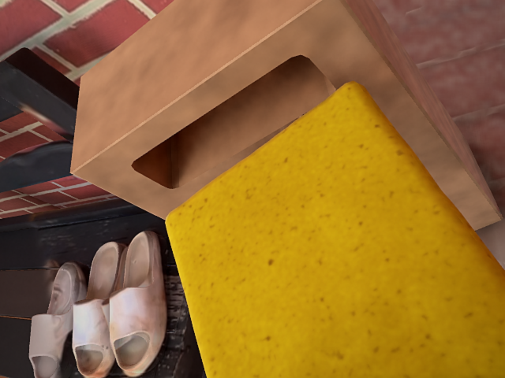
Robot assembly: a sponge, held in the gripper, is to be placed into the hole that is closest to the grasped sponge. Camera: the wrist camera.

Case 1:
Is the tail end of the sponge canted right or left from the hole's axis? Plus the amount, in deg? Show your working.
Leading end at (267, 163)
50 mm back along its center line: (335, 301)
If it were straight, that would be at (294, 318)
The difference has a component of 42.4 px right
At about 4.02 px/mm, that's 42.4 / 4.02 = 10.5 mm
Its tail end leans asin(10.5 / 50) = 12° that way, so its leading end points left
Final answer: 12° right

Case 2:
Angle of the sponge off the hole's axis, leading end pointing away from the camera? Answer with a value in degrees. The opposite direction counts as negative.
4

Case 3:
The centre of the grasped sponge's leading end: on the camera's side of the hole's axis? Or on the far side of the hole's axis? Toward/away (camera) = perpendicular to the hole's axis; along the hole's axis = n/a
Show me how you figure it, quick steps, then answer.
Leading end at (267, 163), hole at (227, 131)
Gap along the axis ≈ 17.8 mm
Pushed straight in, it lands at (260, 120)
Its miss has a component of 5.5 px towards the camera
Scale that way ≈ 2.04 px/mm
Offset = 5.5 / 2.04 = 2.7 mm
Final answer: Camera's side
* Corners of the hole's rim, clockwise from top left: (126, 165), (301, 50), (340, 92), (172, 191)
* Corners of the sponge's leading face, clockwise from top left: (161, 213), (351, 74), (375, 111), (199, 235)
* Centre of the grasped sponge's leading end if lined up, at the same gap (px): (232, 173)
